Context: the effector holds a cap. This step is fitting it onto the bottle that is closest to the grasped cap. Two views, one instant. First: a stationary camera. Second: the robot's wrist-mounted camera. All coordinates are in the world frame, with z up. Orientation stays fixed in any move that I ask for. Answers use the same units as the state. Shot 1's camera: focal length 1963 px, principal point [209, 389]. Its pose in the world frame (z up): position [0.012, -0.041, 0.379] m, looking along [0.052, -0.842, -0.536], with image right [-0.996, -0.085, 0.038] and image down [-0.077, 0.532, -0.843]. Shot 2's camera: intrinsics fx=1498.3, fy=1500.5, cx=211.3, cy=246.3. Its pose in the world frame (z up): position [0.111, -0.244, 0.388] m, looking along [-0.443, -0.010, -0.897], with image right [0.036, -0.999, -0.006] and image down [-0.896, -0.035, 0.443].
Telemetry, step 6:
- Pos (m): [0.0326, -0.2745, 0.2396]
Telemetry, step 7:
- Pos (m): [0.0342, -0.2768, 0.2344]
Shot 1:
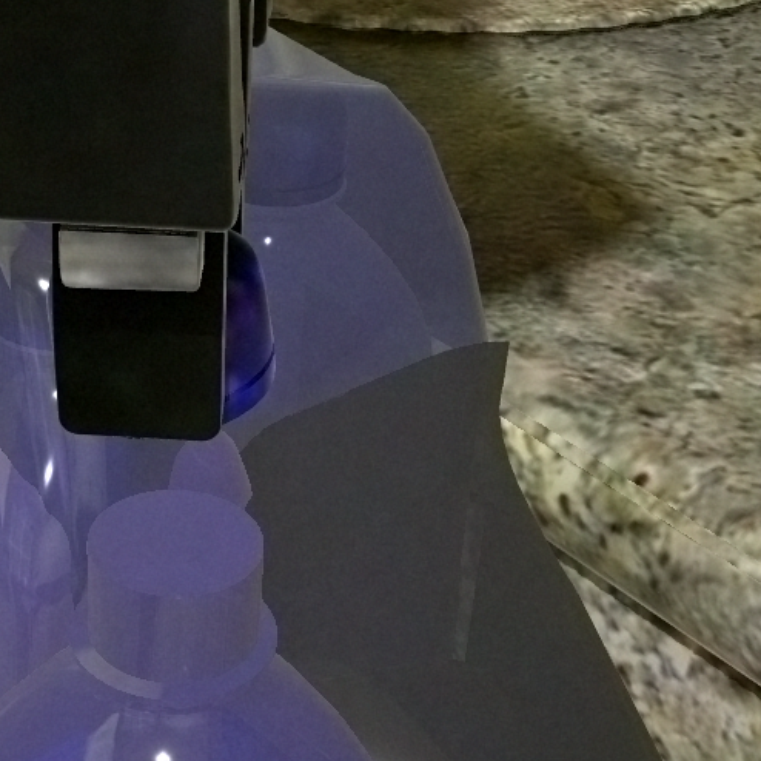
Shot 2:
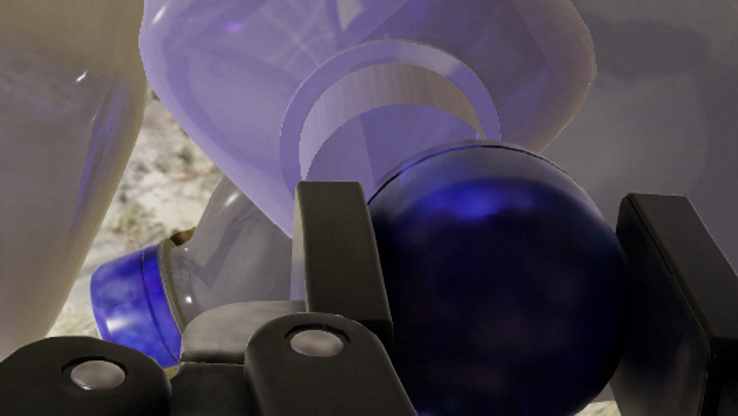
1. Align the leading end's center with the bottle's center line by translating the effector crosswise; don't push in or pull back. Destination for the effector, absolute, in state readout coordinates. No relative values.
[0.0319, -0.2714, 0.2344]

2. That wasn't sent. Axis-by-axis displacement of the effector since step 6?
[0.0016, -0.0023, -0.0052]

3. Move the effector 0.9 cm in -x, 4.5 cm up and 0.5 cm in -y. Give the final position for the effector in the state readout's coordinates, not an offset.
[0.0252, -0.2818, 0.2794]
